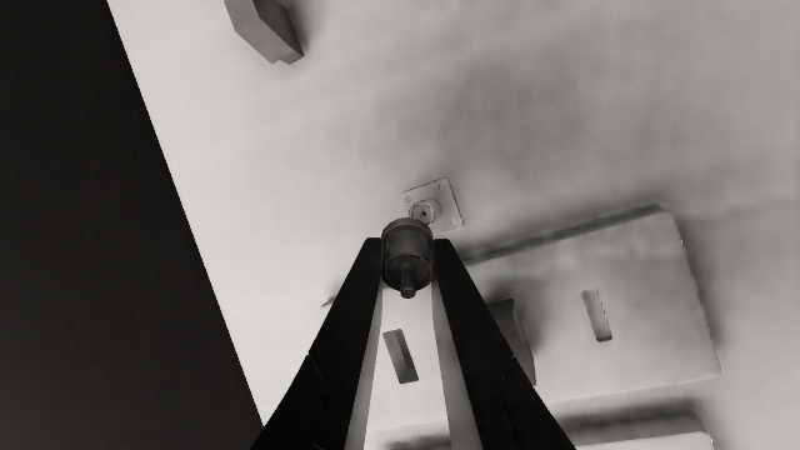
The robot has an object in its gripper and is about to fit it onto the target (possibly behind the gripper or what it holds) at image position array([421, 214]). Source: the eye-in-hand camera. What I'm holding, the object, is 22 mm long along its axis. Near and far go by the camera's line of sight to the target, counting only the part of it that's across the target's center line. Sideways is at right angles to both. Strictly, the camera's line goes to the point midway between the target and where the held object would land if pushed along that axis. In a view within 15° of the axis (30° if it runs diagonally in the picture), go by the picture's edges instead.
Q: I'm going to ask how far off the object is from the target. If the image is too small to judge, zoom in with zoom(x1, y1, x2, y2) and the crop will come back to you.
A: zoom(320, 150, 490, 320)
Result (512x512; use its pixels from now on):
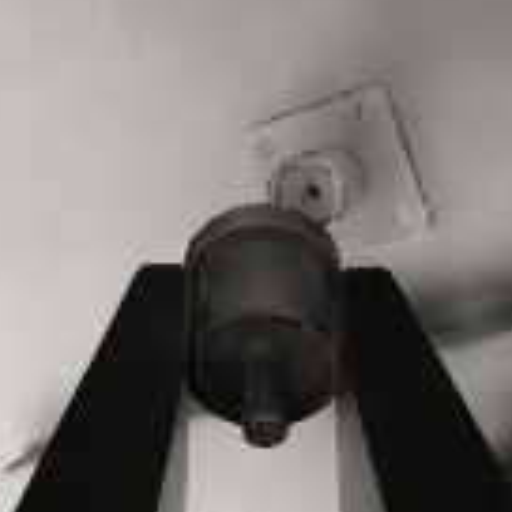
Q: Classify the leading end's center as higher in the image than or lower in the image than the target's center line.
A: lower
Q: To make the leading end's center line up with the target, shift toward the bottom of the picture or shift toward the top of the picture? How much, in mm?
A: up, 3.8 mm
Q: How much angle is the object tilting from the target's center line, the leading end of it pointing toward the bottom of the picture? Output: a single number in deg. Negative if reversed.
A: -31
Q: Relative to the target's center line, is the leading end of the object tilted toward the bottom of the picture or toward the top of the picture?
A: up
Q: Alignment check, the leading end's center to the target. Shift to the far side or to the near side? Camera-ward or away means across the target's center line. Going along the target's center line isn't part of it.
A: near side
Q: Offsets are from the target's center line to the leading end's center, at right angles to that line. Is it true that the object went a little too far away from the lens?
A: Yes
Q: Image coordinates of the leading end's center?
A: (262,265)
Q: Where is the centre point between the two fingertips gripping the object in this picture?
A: (256,298)
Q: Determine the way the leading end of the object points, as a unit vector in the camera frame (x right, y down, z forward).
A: [0.00, -0.57, 0.82]
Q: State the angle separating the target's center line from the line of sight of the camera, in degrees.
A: 15°
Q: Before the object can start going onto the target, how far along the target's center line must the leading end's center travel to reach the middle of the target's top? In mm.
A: Hard to tell from nearly end-on: probably 4 to 17 mm. A look from the side would help.
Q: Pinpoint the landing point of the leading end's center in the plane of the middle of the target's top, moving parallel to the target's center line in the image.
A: (288,248)
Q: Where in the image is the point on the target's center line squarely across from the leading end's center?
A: (279,208)
